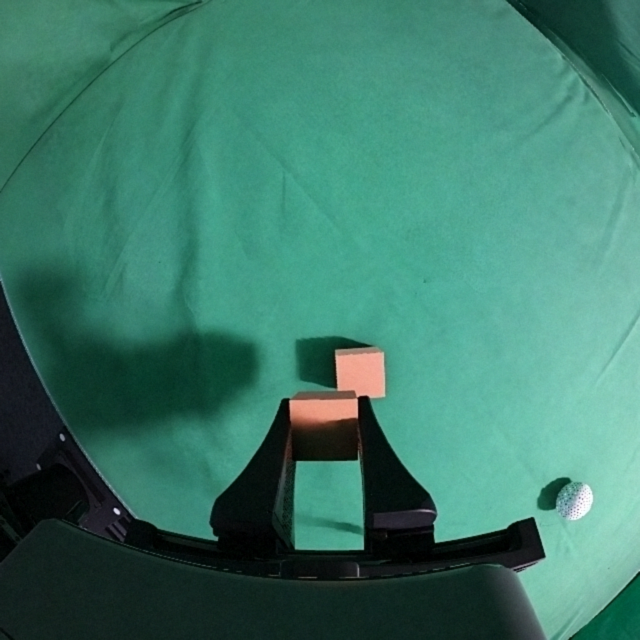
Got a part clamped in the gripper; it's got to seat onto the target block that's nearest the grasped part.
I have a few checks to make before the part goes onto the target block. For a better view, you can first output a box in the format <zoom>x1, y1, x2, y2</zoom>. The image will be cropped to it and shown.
<zoom>250, 320, 420, 490</zoom>
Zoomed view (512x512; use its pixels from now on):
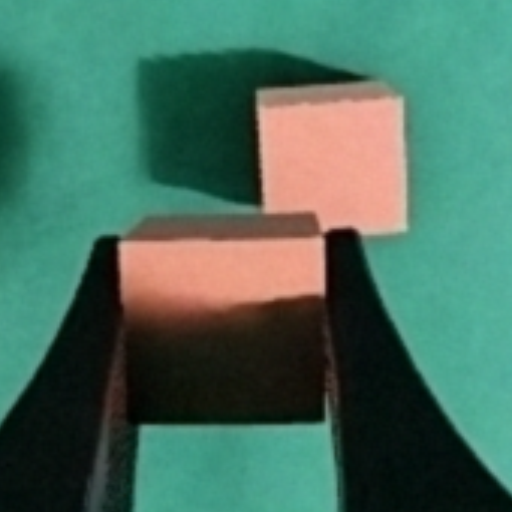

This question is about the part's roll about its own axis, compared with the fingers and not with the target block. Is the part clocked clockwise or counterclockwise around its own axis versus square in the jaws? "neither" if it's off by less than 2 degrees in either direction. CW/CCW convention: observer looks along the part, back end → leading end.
neither

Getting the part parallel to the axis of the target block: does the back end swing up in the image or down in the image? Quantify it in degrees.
Down, 7 degrees

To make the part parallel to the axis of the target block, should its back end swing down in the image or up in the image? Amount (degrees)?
Down, 7 degrees

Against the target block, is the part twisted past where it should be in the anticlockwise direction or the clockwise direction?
clockwise

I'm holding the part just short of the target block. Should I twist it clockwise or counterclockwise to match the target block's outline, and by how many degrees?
Counterclockwise, 2 degrees.

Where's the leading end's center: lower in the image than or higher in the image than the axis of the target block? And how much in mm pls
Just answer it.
Lower, 15.6 mm

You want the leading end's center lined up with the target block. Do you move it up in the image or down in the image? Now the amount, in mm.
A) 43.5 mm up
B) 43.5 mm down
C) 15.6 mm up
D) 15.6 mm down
C
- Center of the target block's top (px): (333, 171)
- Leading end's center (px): (232, 293)
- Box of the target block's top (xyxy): [256, 96, 408, 243]
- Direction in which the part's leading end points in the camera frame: [0.07, 0.09, 0.99]
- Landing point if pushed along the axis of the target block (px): (235, 241)
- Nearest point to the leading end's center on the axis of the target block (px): (350, 210)
